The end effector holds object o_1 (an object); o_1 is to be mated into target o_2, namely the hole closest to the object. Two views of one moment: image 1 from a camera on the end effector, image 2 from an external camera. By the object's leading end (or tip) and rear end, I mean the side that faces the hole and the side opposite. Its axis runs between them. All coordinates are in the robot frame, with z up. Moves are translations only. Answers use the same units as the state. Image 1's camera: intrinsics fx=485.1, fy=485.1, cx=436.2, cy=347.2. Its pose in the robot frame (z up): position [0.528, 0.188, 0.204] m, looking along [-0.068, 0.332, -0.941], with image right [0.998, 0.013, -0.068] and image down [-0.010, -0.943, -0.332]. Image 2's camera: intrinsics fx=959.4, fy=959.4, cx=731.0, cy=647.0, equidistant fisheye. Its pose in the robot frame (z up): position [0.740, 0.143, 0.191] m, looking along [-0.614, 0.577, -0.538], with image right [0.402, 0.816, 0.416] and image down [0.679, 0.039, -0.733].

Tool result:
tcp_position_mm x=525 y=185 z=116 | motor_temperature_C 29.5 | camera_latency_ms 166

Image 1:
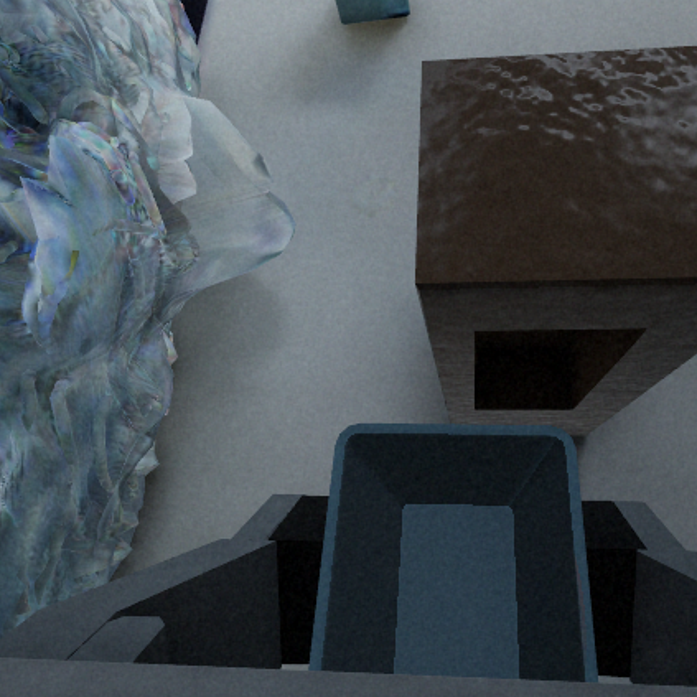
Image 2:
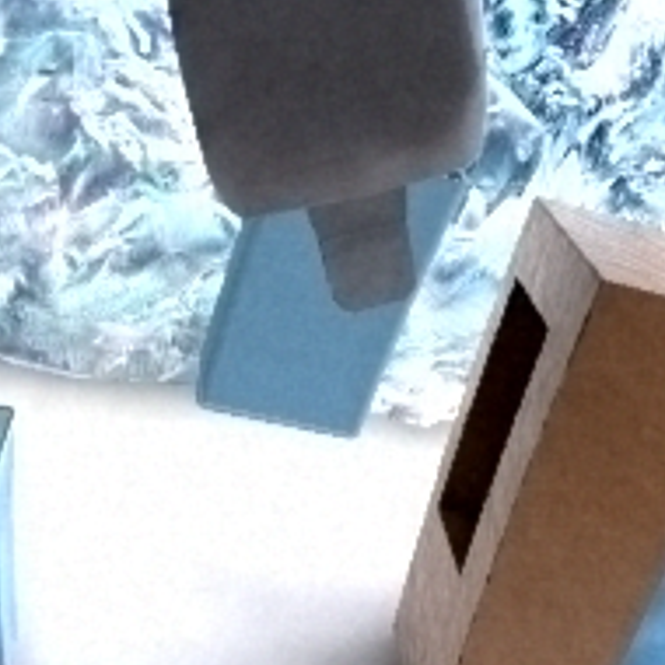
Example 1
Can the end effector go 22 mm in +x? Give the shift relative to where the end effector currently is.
x=22 y=0 z=0
